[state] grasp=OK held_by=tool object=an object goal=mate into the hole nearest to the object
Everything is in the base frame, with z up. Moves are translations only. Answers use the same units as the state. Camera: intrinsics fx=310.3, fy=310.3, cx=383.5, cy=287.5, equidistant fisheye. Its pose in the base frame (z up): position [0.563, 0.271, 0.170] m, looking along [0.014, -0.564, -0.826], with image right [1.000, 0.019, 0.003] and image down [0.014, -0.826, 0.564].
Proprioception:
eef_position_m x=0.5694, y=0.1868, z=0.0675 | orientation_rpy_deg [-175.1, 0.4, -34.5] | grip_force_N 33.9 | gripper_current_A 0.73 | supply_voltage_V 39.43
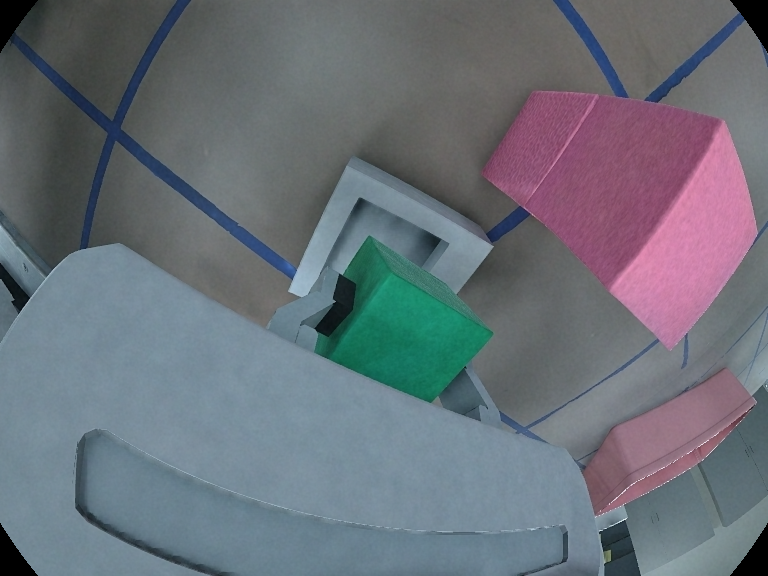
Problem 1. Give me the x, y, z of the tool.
x=0.5694, y=0.1868, z=0.0675
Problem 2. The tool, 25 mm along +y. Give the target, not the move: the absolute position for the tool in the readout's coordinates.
x=0.5694, y=0.2118, z=0.0675
